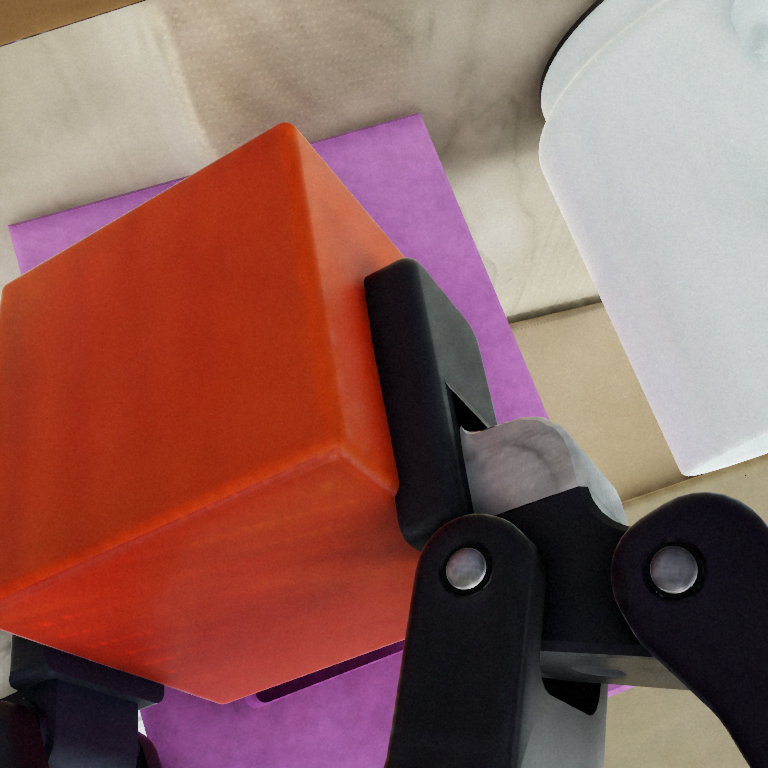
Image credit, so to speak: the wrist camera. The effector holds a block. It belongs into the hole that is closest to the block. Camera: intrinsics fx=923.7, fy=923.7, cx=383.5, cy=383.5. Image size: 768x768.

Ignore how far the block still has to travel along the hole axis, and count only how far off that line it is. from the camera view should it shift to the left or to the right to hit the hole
to the right
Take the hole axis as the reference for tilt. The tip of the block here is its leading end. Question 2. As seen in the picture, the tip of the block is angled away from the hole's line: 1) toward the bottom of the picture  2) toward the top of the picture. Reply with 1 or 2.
1
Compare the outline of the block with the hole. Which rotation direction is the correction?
Counterclockwise
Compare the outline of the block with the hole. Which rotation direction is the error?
Clockwise
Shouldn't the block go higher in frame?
Yes
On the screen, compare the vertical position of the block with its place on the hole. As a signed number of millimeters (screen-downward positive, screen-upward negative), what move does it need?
-2.1 mm
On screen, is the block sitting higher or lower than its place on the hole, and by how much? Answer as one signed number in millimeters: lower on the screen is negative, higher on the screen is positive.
-2.1 mm
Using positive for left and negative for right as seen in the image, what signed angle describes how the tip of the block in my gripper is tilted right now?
-33.1°
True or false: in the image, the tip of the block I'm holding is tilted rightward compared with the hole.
True
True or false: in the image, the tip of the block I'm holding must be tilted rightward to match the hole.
False
